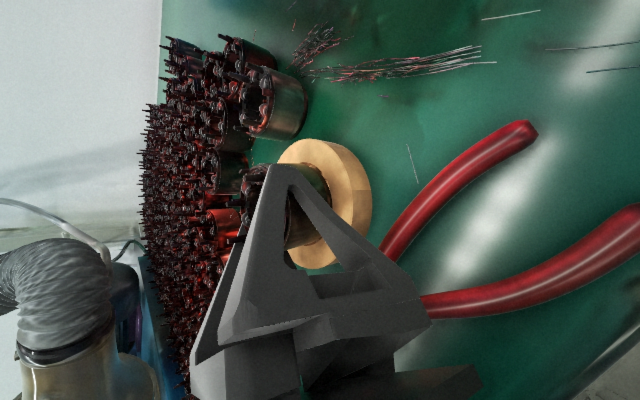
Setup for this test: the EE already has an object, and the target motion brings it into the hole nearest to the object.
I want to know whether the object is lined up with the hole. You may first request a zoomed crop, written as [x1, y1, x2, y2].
[190, 90, 410, 310]
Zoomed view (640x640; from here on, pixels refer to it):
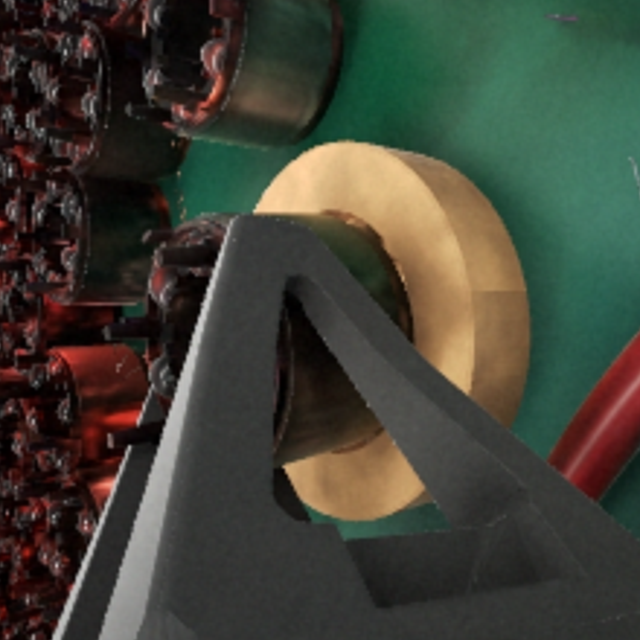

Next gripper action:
Tilt the object's back end 4.0 degrees up in the image, pivoting on its leading end. Move the object 7.5 mm away from the camera. Then push it straight in.

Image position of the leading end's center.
(337, 329)

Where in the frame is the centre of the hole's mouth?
(326, 331)

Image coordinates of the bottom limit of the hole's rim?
(331, 453)

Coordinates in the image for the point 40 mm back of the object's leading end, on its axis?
(162, 353)

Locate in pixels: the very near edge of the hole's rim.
(413, 327)

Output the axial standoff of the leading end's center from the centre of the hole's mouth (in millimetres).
2.8 mm

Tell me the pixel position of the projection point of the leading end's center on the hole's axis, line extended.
(316, 332)

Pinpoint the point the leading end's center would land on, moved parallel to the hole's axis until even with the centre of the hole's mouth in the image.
(347, 328)

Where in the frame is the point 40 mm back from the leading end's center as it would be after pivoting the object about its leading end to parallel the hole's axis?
(162, 337)

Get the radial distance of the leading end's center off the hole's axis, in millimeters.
7.5 mm
